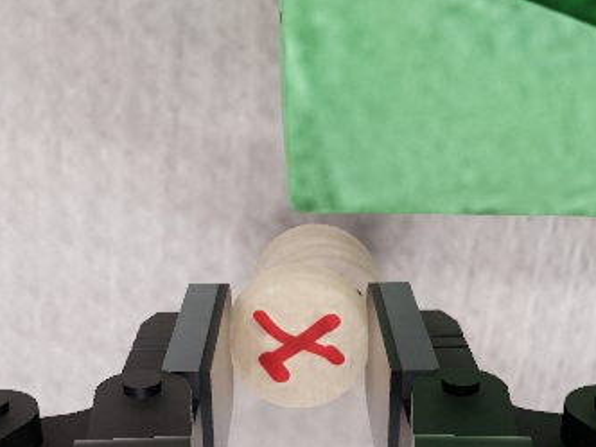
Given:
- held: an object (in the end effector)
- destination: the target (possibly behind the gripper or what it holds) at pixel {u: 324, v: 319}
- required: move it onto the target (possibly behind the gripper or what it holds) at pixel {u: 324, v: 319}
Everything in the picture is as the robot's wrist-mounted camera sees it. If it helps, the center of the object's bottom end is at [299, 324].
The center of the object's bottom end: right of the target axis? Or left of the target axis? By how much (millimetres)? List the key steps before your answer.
Leading end at [299, 324], target at [324, 319]
Gap along the axis ≈ 5.9 mm
Pushed straight on, it lands at [298, 311]
Its miss has a component of 24.8 px left
Scale that way ≈ 5.53 px/mm
Offset = 24.8 / 5.53 = 4.5 mm
Answer: Left, 4.5 mm
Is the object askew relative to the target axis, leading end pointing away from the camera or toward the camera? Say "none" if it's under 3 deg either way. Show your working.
If it were straight, the object would be seen about 23° from end-on
It's seen about 23° from end-on
Its rear end leans 23 - 23 = 0°
Answer: none
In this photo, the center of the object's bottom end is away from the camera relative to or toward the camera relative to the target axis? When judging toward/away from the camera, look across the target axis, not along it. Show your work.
Leading end at [299, 324], target at [324, 319]
Gap along the axis ≈ 5.9 mm
Pushed straight on, it lands at [298, 311]
Its miss has a component of 9.7 px toward the camera
Scale that way ≈ 5.1 px/mm
Offset = 9.7 / 5.1 = 1.9 mm
Answer: Toward
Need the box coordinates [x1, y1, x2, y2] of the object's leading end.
[232, 260, 366, 384]
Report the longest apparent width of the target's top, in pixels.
129 px
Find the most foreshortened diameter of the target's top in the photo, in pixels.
117 px
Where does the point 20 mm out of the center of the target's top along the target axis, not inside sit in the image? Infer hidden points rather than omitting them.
[327, 368]
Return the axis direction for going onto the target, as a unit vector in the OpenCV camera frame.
[0.02, -0.34, 0.94]
